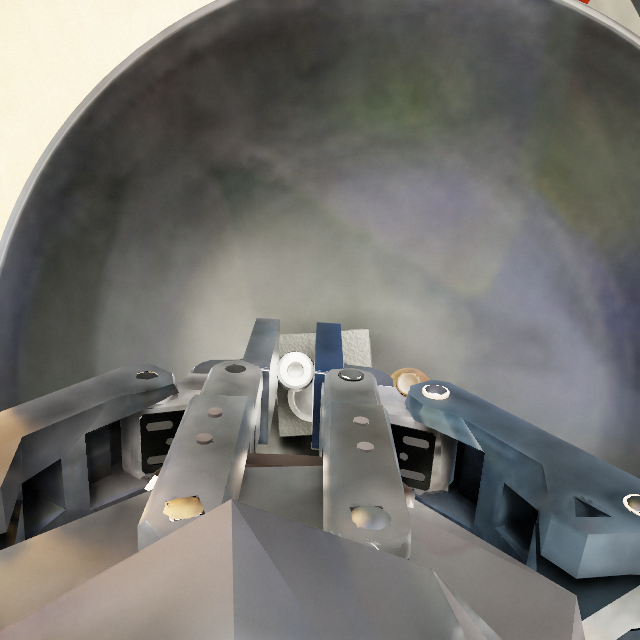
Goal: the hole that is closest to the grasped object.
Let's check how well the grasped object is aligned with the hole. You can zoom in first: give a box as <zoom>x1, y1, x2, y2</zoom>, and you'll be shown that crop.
<zoom>220, 330, 350, 460</zoom>
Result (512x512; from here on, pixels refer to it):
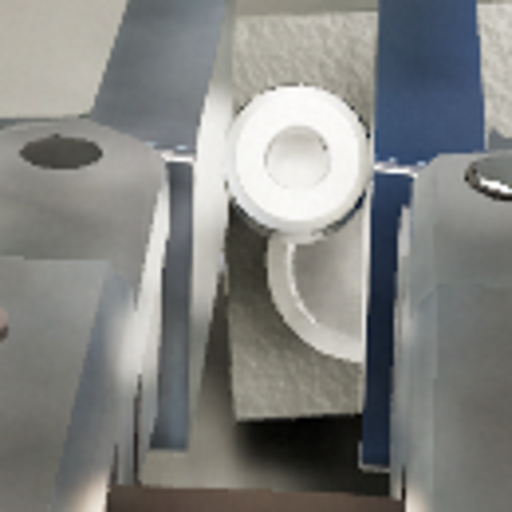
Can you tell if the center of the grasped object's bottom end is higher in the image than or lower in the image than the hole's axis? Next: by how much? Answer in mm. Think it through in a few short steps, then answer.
Leading end at (297,170), hole at (365,261)
Gap along the axis ≈ 8.5 mm
Pushed straight in, it lands at (305,178)
Its miss has a component of 82.7 px up in the image
Scale that way ≈ 12.75 px/mm
Offset = 82.7 / 12.75 = 6.5 mm
So: 6.5 mm higher
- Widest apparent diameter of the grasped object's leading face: 147 px
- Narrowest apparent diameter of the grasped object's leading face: 145 px
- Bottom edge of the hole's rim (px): (365,342)
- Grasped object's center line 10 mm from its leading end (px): (297,158)
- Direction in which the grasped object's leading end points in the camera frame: [-0.04, 0.17, 0.99]
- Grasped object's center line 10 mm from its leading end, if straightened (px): (286,159)
